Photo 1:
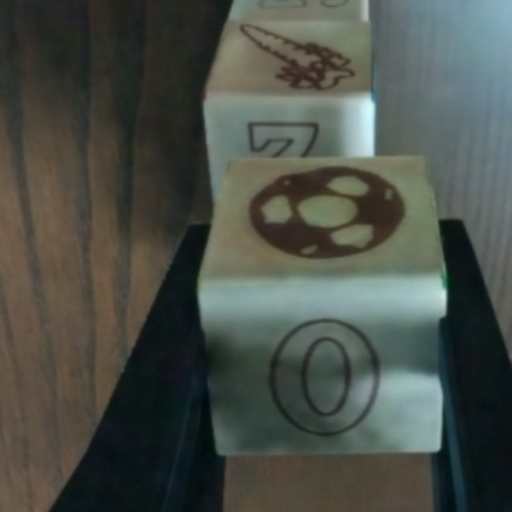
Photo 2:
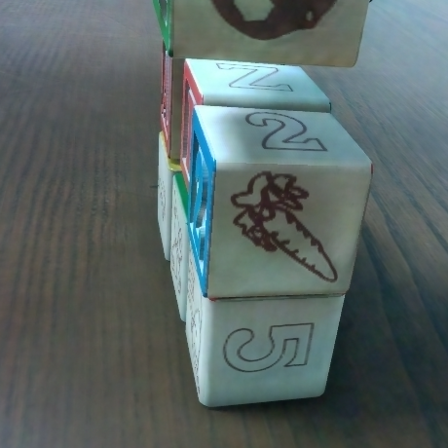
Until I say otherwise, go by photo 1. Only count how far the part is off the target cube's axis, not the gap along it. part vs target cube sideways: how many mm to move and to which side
7.8 mm, left
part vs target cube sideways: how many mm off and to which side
7.8 mm, right
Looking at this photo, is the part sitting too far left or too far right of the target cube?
It's sitting too far right.
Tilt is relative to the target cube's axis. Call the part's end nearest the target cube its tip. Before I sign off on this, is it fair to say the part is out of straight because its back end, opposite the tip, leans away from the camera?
No
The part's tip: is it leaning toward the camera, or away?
away
